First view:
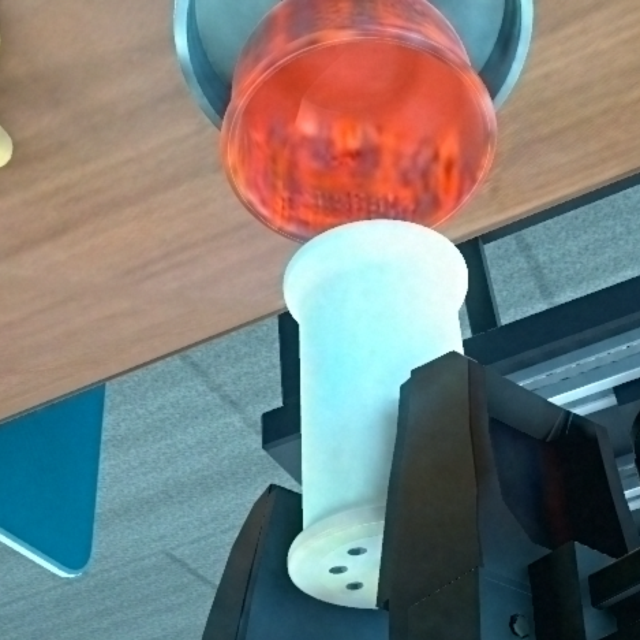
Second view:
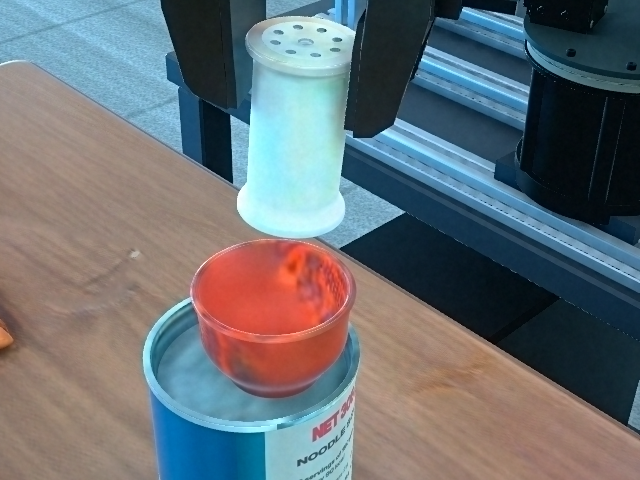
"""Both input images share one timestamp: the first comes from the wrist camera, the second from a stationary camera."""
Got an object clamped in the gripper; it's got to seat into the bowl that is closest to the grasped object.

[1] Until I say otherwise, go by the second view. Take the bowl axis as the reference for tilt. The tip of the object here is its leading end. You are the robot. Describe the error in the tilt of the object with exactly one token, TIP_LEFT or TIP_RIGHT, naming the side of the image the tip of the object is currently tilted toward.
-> TIP_LEFT
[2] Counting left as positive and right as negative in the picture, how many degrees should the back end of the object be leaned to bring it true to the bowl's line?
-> 4°
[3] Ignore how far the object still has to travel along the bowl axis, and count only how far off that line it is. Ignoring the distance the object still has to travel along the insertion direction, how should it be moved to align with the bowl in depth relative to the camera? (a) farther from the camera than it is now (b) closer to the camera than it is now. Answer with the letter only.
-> b
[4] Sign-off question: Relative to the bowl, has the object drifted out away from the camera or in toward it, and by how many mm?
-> Out away from the camera, 2 mm
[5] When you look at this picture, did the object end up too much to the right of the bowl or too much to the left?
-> right
